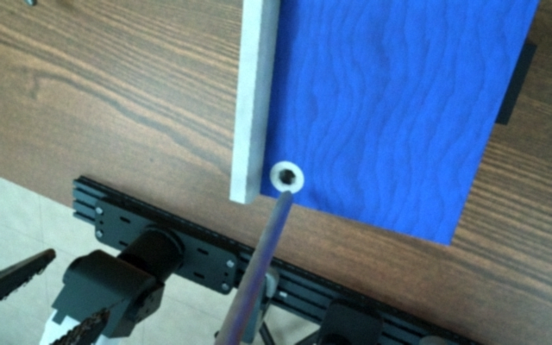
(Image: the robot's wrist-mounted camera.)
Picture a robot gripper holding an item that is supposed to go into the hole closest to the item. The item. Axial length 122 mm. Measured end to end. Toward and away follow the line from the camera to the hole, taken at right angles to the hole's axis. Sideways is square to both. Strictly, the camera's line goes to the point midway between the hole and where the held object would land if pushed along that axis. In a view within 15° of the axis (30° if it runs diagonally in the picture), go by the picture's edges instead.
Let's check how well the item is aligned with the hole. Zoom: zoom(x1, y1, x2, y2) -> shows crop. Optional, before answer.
zoom(250, 120, 350, 220)
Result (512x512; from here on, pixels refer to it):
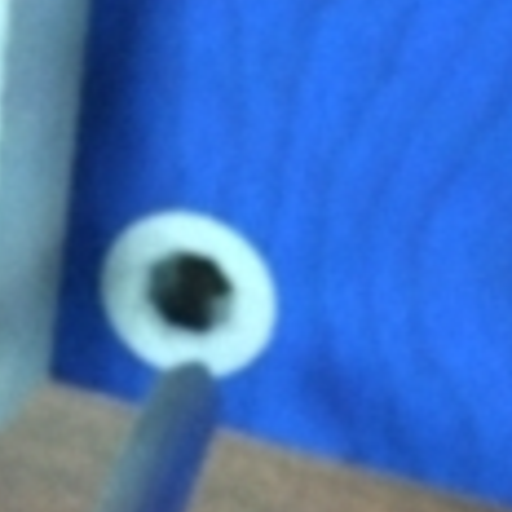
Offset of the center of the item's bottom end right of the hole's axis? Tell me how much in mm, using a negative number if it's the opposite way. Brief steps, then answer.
Leading end at (196, 373), hole at (187, 296)
Gap along the axis ≈ 11.8 mm
Pushed straight in, it lands at (231, 320)
Its miss has a component of 50.3 px right
Scale that way ≈ 10.04 px/mm
Offset = 50.3 / 10.04 = 5.0 mm
Final answer: 5.0
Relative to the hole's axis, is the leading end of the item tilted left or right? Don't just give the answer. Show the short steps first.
Leading end at (196, 373)
20 mm back along its center line: (151, 484)
If it were straight, that would be at (128, 476)
The difference has a component of 23.2 px right
At about 11.48 px/mm, that's 23.2 / 11.48 = 2.0 mm
Its rear end leans asin(2.0 / 20) = 6° that way, so its leading end points left
Final answer: Left
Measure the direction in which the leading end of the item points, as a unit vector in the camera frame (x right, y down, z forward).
[0.22, -0.44, 0.87]
